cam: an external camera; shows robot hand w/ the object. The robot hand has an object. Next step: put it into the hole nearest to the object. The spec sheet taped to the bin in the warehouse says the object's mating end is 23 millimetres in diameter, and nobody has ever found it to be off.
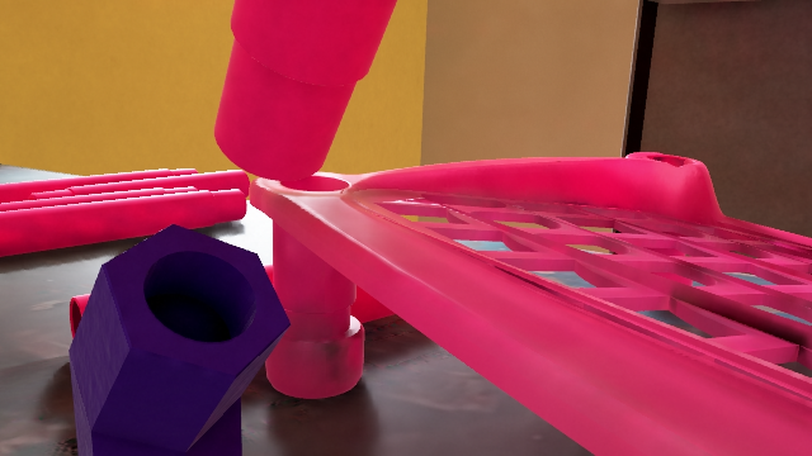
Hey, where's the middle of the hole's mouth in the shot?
(202, 294)

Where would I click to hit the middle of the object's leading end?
(270, 144)

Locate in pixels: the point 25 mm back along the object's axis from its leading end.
(303, 38)

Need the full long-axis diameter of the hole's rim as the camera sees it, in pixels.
116 px

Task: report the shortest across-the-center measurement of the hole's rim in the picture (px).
86 px

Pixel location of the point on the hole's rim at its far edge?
(221, 258)

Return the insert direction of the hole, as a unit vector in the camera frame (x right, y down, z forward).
[-0.50, 0.66, 0.56]

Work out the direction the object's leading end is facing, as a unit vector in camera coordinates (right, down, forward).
[-0.37, 0.68, 0.64]

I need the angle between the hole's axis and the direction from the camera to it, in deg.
42 degrees

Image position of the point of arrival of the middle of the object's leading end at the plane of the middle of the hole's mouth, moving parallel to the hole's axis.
(215, 248)

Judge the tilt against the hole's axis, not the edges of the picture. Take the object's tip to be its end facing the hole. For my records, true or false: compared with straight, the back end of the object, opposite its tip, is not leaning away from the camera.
True

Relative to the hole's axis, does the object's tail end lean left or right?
Left

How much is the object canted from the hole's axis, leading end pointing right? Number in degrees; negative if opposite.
8

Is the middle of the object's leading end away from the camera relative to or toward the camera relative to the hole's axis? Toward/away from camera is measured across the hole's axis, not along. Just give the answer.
Away

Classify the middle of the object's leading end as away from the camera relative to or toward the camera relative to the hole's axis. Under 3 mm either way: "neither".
Away

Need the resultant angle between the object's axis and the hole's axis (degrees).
9 degrees
